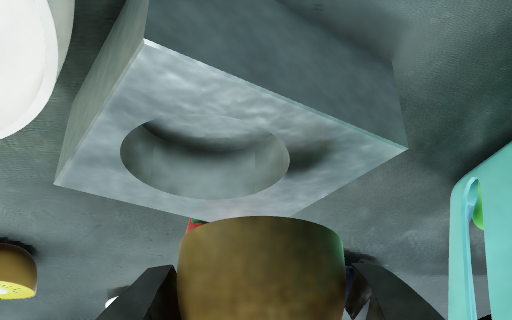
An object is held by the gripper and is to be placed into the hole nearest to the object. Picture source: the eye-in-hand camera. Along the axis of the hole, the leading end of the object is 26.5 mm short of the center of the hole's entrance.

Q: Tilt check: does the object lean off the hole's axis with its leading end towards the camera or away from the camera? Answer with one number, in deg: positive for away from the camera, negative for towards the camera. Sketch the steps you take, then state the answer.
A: Leading end at [259, 246]
10 mm back along its center line: [260, 281]
If it were straight, that would be at [259, 281]
The difference has a component of 0.1 px towards the camera
At about 1.08 px/mm, that's 0.1 / 1.08 = 0.1 mm
Its tail end leans asin(0.1 / 10) = 1° that way, so its leading end points away from the camera
Answer: +1

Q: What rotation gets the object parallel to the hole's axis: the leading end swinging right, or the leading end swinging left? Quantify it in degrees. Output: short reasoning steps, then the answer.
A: Leading end at [259, 246]
10 mm back along its center line: [260, 281]
If it were straight, that would be at [259, 281]
The difference has a component of 0.4 px right
At about 3.64 px/mm, that's 0.4 / 3.64 = 0.1 mm
Its tail end leans asin(0.1 / 10) = 1° that way, so its leading end points left
Answer: 1° right

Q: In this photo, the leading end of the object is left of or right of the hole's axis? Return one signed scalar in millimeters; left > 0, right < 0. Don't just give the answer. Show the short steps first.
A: Leading end at [259, 246], hole at [205, 163]
Gap along the axis ≈ 26.5 mm
Pushed straight in, it lands at [258, 165]
Its miss has a component of 53.8 px right
Scale that way ≈ 3.21 px/mm
Offset = 53.8 / 3.21 = 16.8 mm
Answer: -16.8

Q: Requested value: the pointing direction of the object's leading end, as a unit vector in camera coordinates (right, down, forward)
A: [-0.02, -0.86, 0.52]

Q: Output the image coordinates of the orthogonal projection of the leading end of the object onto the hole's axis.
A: [200, 244]
